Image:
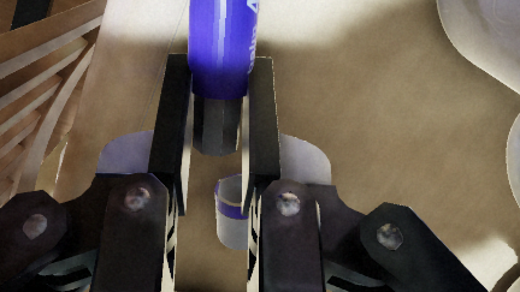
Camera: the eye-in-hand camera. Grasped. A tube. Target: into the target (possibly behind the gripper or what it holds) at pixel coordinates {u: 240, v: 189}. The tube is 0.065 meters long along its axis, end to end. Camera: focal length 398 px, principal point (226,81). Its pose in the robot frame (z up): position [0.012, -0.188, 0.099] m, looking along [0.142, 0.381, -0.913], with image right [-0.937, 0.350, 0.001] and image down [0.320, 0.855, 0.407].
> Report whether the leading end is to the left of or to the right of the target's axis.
left
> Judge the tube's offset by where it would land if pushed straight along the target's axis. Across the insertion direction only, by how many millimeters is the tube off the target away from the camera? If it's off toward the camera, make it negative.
-13.5 mm
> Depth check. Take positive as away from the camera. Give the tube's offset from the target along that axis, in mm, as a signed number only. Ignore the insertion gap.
-13.5
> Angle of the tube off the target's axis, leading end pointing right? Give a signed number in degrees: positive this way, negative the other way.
-5
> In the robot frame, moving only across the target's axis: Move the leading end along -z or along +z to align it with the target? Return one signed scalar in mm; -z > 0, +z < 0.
13.5
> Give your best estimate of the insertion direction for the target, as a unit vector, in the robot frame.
[0.33, 0.94, 0.00]
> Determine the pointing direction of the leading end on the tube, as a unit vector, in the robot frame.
[0.41, 0.91, 0.07]
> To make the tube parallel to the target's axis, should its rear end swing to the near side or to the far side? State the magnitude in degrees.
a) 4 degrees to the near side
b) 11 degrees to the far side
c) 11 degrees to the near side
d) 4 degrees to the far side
a
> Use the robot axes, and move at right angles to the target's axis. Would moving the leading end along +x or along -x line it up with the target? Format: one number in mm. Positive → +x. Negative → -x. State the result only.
-7.0
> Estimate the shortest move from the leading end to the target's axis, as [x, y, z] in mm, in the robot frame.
[-7.0, 2.5, -13.5]
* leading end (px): (215,144)
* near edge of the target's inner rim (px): (241,203)
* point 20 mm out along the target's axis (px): (239,140)
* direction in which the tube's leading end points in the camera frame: [-0.07, 0.94, 0.34]
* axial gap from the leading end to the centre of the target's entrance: 27.2 mm
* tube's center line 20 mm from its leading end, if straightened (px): (213,82)
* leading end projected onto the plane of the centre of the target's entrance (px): (218,217)
